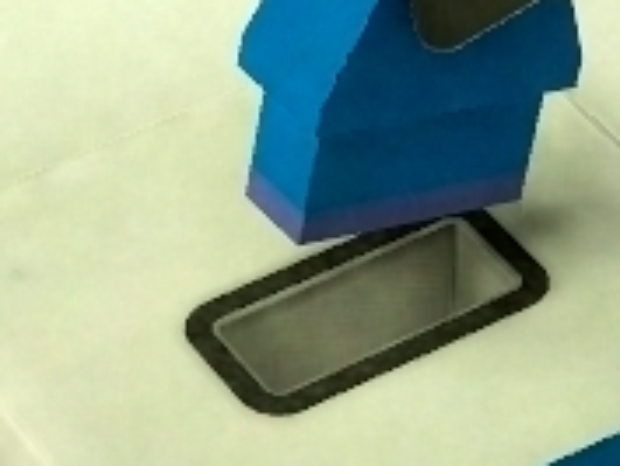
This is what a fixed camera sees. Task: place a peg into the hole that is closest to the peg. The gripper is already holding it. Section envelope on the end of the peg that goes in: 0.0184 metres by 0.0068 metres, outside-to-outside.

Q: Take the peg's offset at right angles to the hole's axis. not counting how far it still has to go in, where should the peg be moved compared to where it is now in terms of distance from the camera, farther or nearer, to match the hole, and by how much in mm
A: nearer, 4 mm

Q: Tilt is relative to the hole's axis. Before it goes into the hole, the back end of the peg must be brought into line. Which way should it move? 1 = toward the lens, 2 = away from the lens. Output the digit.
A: 1

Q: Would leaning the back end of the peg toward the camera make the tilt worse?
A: No

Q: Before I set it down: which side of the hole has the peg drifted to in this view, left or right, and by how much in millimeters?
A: Right, 1 millimeter

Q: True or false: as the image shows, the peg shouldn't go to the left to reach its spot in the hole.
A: False

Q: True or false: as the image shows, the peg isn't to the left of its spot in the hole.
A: True

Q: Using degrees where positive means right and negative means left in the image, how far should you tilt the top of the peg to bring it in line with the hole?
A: -8°

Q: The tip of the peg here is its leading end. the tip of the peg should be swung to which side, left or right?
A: right
